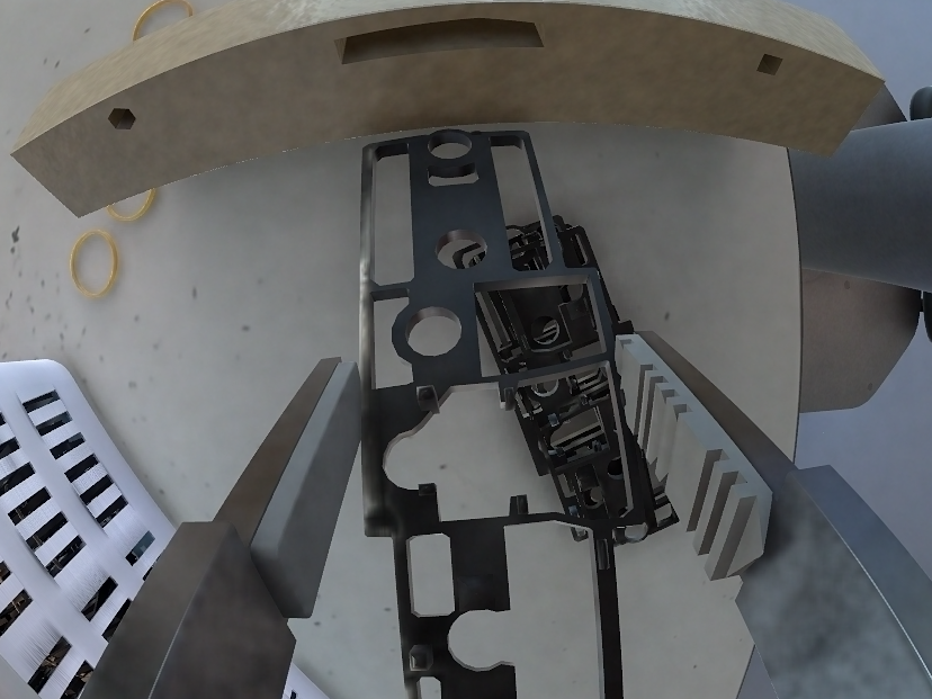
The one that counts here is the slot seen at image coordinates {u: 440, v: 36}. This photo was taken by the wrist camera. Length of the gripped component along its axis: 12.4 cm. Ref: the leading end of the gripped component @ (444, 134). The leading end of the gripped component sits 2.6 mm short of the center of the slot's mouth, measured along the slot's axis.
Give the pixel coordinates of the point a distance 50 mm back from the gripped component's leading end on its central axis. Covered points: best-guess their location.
(464, 310)
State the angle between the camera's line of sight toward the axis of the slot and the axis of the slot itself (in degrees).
29°
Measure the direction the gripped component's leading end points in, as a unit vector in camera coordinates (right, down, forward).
[-0.08, -0.96, 0.27]
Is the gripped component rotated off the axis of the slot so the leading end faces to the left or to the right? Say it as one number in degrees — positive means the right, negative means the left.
-1
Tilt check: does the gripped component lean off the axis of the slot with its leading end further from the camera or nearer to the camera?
further
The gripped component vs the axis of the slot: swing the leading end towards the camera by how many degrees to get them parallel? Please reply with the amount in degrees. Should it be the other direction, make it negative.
2
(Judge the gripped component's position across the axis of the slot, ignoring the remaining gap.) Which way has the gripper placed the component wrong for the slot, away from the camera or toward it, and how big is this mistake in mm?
Away from the camera, 27 mm.
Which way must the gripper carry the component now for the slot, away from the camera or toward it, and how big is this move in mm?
Toward the camera, 27 mm.
